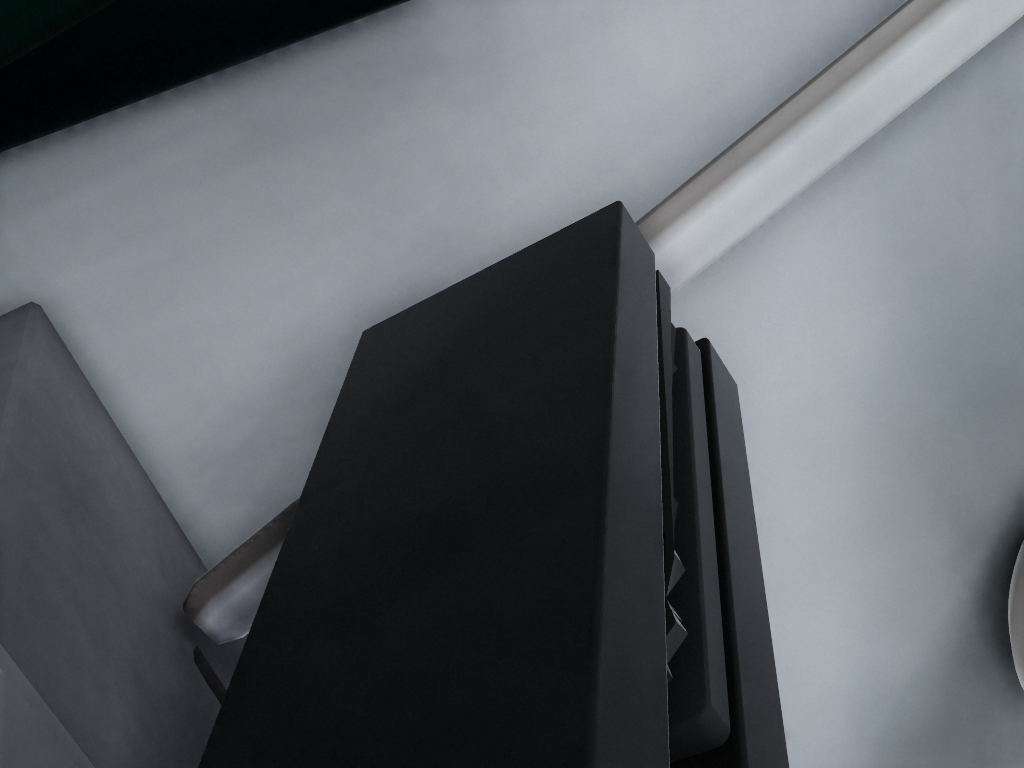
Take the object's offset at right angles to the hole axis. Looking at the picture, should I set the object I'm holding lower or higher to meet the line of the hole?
lower
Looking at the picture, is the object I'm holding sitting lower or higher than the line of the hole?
higher
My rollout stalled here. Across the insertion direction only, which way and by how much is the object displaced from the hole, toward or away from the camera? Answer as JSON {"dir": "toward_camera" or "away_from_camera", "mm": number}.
{"dir": "toward_camera", "mm": 4}
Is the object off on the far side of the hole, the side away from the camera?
No
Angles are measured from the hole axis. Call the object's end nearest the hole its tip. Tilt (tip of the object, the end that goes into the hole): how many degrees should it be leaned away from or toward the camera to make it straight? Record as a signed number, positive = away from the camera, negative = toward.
-2°
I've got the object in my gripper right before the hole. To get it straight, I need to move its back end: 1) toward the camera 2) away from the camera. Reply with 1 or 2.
2
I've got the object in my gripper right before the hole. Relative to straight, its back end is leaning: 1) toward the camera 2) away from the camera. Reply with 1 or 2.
1
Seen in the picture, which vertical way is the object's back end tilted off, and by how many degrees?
Up, 13°
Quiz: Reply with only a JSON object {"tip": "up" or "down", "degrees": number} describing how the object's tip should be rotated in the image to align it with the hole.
{"tip": "up", "degrees": 13}
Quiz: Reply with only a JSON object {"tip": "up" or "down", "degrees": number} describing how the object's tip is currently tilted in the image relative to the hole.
{"tip": "down", "degrees": 13}
